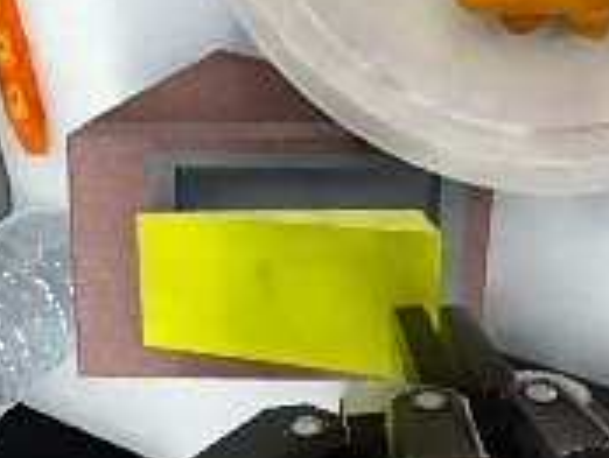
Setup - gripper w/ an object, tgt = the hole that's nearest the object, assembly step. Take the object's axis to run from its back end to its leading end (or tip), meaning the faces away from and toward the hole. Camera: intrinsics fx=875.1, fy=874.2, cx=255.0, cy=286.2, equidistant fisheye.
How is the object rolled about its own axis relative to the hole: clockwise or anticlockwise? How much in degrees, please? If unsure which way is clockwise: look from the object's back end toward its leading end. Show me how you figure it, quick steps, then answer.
Across its leading end, its midline runs from (139, 280) to (418, 276)
Matched to the hole, that would run from (139, 276) to (417, 279)
So it's rolled about 2° anticlockwise
Answer: 2° anticlockwise

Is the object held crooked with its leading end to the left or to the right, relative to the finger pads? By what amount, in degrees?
1° right

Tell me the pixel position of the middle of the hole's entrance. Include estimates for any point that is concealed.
(308, 237)

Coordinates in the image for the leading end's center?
(279, 278)

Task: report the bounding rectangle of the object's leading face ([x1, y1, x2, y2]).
[136, 209, 419, 344]

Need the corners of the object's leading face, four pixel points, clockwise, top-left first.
(136, 212), (419, 209), (415, 340), (143, 344)

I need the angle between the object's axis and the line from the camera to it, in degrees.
14

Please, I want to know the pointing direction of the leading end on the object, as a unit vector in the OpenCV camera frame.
[0.00, -0.25, 0.97]

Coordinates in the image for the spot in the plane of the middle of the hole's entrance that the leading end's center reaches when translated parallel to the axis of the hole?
(275, 239)
